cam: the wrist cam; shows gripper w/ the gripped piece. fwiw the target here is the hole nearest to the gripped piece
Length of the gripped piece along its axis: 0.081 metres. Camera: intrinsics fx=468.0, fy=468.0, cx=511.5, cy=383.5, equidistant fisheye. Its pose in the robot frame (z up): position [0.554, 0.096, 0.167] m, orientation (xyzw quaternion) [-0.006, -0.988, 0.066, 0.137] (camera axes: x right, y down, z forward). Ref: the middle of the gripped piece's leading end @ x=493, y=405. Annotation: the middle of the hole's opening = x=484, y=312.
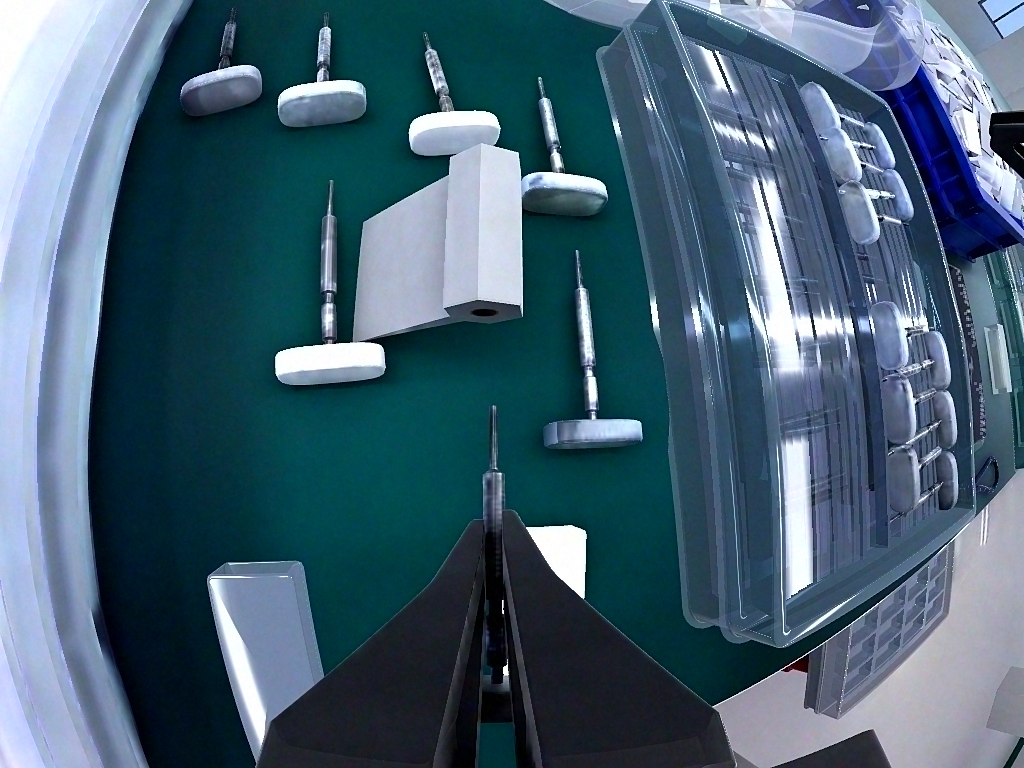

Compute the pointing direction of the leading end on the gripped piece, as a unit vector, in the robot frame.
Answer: [-0.08, -0.96, -0.25]

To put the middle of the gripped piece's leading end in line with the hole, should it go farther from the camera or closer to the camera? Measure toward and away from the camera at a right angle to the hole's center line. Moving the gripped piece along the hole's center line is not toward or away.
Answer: Closer

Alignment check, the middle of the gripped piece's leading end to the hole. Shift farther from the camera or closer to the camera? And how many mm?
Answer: 2.8 mm closer

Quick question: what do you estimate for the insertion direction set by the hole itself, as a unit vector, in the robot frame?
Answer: [-0.03, -1.00, 0.00]

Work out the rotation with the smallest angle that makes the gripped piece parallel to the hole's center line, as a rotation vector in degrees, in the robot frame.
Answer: [-15, 0, 3]

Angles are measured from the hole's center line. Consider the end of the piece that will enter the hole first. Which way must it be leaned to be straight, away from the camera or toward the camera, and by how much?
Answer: Toward the camera, 15°

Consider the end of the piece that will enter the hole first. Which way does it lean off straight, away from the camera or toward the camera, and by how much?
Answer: Away from the camera, 15°

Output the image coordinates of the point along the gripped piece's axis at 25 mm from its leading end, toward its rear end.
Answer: x=494, y=497

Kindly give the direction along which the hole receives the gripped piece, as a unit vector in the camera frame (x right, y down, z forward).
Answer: [-0.01, -0.99, 0.14]

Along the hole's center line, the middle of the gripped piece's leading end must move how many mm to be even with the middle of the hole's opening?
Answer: 25.2 mm

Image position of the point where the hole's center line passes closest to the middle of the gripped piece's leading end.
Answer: x=483, y=404

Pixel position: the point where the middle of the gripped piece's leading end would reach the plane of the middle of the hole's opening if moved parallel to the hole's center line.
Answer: x=493, y=315
